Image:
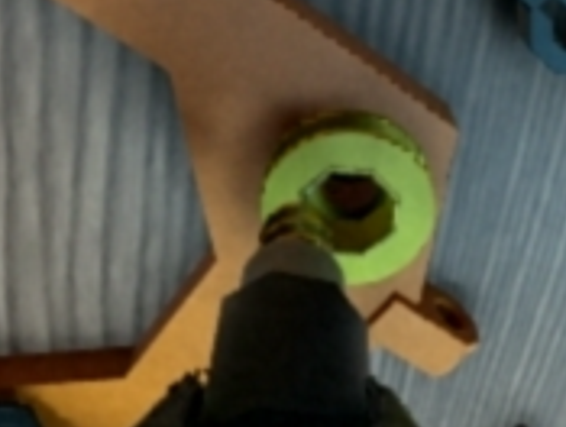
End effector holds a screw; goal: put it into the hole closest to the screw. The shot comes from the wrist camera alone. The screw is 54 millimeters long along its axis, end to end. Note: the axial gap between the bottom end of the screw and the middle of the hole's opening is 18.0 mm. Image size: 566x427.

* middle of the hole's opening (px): (347, 213)
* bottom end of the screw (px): (296, 229)
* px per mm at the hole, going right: 5.2
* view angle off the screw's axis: 32°
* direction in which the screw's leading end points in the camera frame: [0.03, -0.54, 0.84]
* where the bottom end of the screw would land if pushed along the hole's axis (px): (300, 180)
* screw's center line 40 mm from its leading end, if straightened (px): (282, 389)
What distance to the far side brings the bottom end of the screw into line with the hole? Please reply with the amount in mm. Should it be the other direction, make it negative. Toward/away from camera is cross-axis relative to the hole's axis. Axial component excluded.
6.8
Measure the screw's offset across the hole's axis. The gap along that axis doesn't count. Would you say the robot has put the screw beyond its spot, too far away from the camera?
No
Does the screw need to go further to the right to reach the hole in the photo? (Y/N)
Y
